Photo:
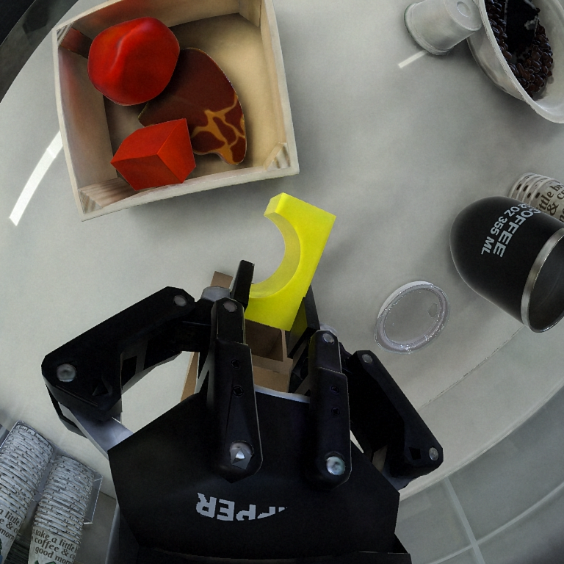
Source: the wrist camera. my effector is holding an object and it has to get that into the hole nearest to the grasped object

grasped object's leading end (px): (260, 315)
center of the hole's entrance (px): (260, 338)
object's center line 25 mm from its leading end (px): (277, 271)
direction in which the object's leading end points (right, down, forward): [-0.37, 0.93, 0.08]
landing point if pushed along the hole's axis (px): (247, 346)
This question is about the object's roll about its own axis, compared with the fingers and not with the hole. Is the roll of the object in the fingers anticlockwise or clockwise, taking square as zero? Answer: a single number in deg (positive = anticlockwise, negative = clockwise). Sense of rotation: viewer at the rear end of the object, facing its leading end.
2
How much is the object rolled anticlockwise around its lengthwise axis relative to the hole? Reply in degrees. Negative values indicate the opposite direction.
0
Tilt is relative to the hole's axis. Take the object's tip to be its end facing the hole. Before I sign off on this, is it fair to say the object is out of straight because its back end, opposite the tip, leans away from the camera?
Yes
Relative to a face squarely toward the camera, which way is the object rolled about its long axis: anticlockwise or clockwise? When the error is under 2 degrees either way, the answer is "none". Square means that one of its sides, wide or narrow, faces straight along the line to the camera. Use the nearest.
anticlockwise
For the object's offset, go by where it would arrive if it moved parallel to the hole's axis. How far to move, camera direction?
13 mm away from the camera.
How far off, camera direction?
13 mm too close to the camera.
